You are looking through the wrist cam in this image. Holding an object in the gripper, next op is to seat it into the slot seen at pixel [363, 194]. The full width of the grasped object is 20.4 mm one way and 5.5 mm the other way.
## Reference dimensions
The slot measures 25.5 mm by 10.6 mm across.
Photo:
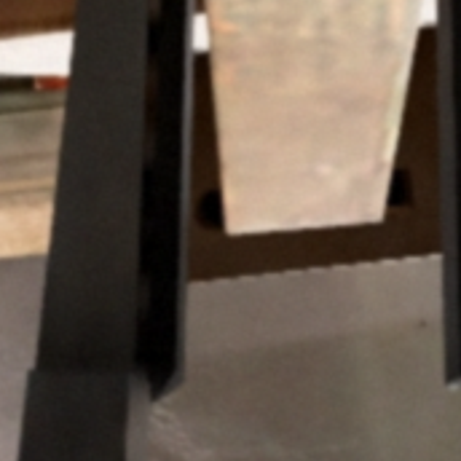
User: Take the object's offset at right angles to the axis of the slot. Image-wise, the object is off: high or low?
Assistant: High

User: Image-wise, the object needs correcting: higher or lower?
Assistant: Lower

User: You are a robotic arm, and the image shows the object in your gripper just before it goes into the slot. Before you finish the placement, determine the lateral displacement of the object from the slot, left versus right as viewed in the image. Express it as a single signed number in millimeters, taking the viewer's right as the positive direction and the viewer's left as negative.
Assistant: -17.1 mm

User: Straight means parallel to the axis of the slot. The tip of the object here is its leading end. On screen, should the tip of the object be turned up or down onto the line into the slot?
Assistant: up
